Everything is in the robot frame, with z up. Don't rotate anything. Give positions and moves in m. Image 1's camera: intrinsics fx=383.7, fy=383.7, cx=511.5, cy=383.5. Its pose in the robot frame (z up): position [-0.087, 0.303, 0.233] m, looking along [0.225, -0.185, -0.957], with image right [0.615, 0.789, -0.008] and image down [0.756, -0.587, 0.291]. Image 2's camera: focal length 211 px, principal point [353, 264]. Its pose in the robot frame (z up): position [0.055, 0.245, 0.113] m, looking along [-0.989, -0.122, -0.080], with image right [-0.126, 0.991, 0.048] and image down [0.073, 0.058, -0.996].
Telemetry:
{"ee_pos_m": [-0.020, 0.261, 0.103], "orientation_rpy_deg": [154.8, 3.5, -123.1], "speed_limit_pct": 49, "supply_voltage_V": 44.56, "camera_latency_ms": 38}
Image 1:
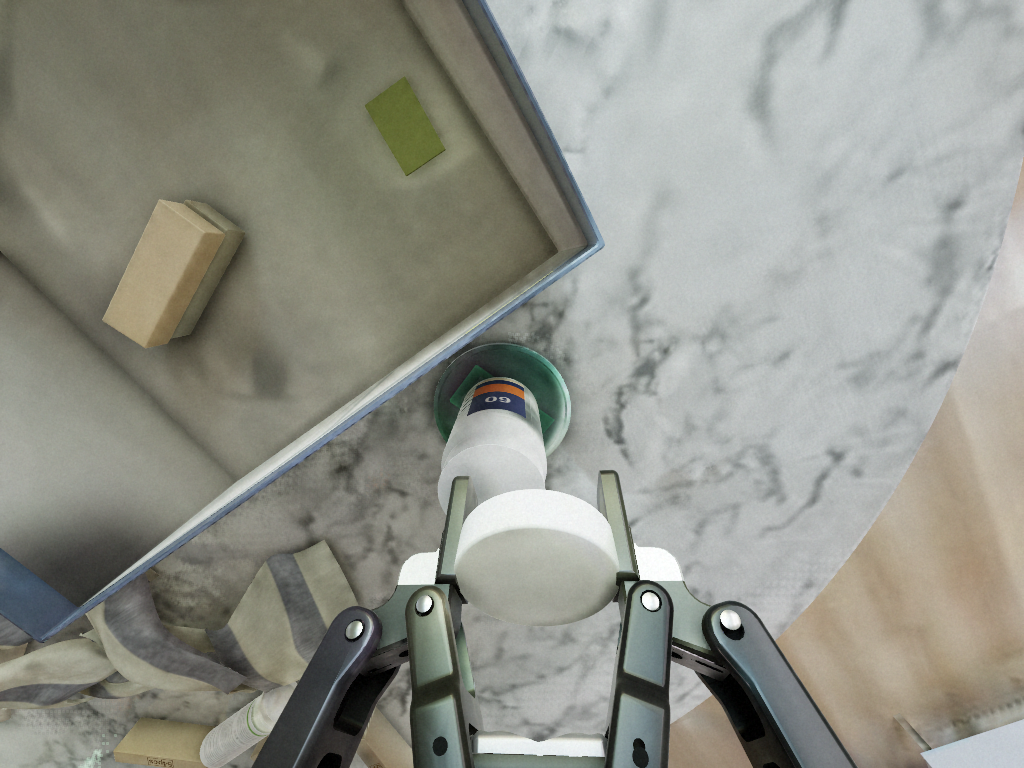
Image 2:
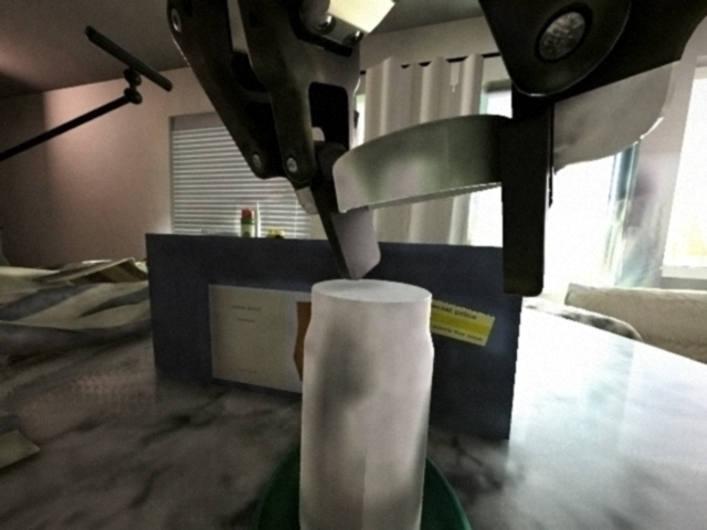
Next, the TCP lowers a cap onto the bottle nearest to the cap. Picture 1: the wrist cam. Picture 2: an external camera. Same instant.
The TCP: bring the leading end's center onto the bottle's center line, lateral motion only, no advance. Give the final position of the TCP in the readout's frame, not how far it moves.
[-0.030, 0.248, 0.103]
